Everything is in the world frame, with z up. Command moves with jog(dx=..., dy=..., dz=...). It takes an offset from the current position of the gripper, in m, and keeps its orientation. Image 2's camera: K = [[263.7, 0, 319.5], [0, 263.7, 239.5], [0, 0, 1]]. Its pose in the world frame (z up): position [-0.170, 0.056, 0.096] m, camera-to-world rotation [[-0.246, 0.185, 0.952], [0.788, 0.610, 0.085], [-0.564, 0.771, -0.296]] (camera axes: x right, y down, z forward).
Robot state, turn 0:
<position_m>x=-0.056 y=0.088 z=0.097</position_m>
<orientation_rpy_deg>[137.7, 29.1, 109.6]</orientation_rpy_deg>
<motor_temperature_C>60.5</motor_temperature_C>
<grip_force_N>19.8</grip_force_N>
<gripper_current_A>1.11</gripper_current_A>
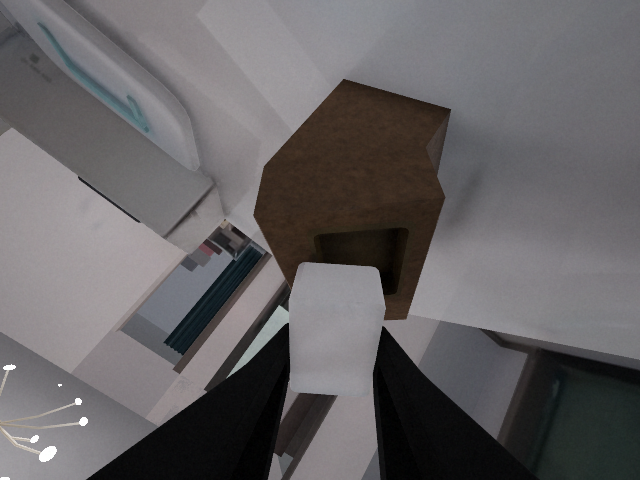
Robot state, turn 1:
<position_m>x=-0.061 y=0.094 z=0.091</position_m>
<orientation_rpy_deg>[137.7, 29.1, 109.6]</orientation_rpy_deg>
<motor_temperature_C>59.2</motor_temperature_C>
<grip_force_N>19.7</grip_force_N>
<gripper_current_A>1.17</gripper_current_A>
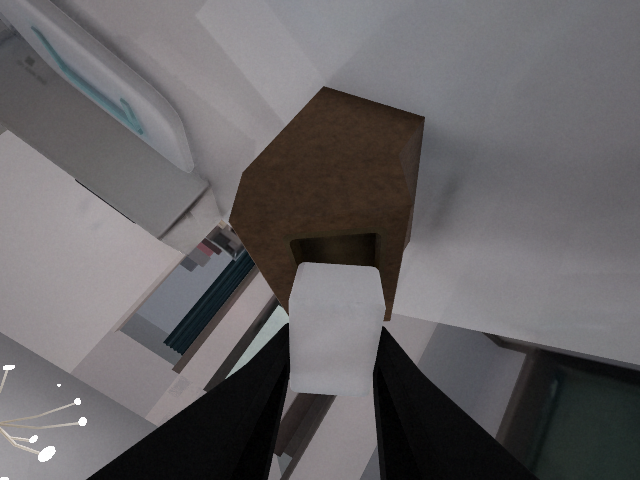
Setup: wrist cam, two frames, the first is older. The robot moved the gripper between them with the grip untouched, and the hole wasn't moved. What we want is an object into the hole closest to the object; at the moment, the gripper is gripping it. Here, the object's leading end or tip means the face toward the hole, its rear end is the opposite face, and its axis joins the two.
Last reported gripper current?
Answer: 1.17 A

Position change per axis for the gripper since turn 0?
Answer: x=-0.005 y=0.006 z=-0.006

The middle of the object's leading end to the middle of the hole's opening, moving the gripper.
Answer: jog(dx=-0.002, dy=-0.009, dz=-0.015)
